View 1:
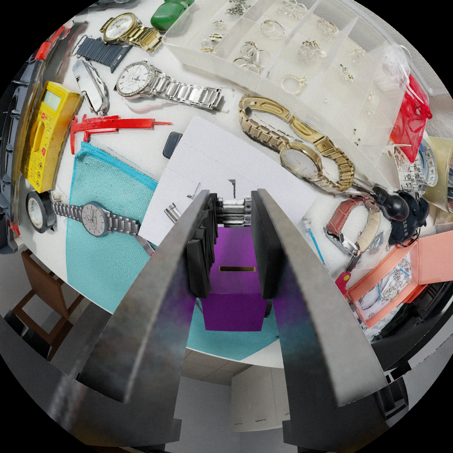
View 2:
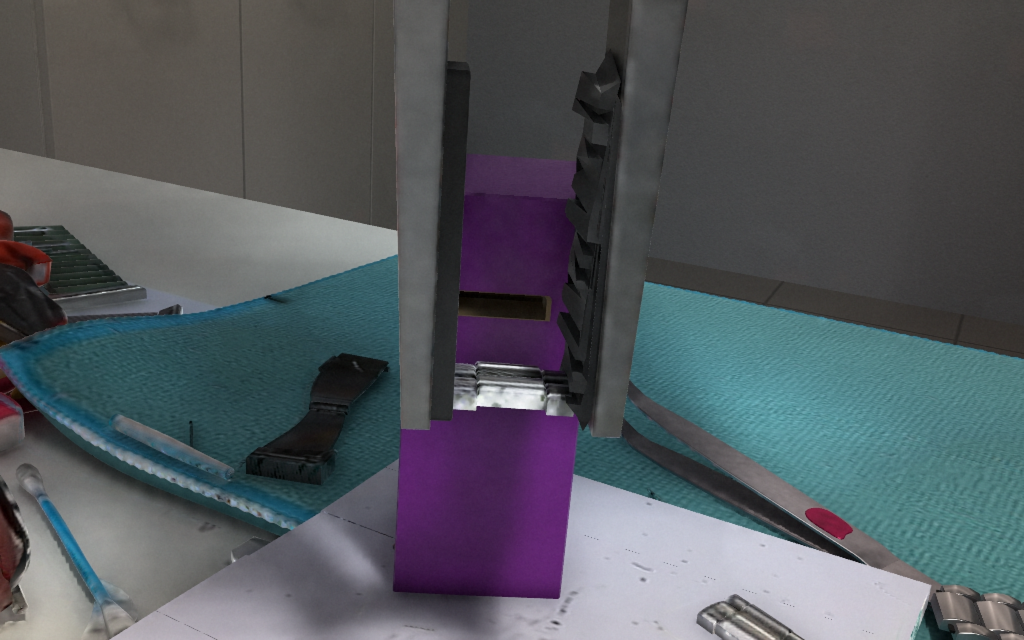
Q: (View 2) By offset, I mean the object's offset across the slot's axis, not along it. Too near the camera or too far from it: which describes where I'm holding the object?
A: Too far from it.
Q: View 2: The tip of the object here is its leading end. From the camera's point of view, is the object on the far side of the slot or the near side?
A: The far side
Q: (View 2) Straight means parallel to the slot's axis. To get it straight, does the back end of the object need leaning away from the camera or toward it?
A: Away from the camera
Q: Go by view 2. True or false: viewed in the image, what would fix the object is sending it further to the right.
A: False
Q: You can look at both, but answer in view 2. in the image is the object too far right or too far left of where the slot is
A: too far right
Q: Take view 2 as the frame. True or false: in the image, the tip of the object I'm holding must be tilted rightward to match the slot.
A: True
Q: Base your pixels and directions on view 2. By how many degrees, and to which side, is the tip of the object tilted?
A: 2° to the left
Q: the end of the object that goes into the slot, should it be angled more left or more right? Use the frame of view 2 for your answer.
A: right
